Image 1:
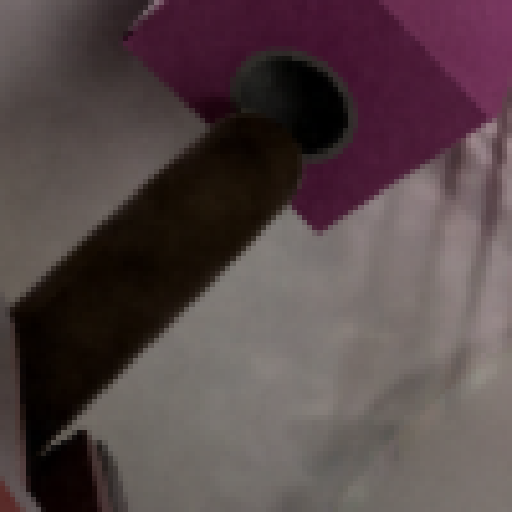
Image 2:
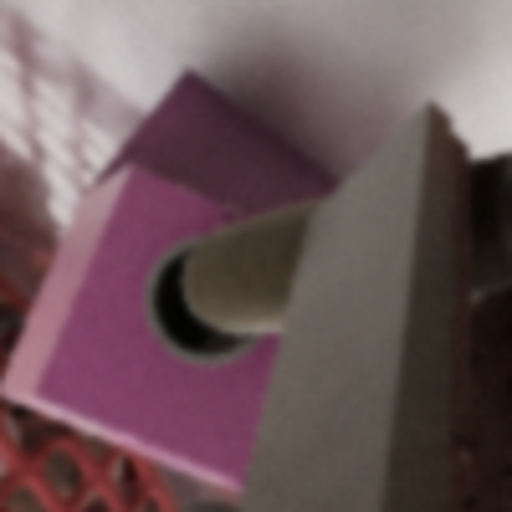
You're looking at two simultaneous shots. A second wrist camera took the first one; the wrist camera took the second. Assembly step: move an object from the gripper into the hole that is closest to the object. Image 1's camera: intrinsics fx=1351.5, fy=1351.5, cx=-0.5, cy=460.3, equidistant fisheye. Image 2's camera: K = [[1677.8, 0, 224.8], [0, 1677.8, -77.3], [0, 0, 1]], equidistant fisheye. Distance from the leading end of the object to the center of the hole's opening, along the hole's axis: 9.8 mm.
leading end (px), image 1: (264, 151)
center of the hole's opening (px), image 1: (293, 106)
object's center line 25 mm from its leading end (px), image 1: (171, 239)
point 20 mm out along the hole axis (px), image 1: (246, 180)
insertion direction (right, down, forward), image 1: [0.47, -0.69, 0.54]
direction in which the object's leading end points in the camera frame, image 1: [0.62, -0.62, 0.48]
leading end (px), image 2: (226, 282)
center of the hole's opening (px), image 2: (209, 300)
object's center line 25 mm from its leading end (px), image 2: (300, 266)
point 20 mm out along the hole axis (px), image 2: (240, 294)
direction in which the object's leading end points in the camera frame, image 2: [-0.40, 0.28, 0.87]
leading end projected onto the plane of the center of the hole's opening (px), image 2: (211, 285)
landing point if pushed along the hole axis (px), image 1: (286, 116)
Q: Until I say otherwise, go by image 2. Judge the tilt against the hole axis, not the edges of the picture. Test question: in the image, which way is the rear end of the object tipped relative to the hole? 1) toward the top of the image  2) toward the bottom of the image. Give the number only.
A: 1
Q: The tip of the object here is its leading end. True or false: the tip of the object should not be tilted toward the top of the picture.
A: False
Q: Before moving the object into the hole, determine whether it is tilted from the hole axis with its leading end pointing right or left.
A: left
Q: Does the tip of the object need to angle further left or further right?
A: Further right
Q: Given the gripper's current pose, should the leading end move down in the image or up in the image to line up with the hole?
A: down
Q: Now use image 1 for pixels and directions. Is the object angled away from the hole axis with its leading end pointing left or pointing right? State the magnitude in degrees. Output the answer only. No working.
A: 10° right
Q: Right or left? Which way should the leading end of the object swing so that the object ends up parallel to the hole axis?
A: left
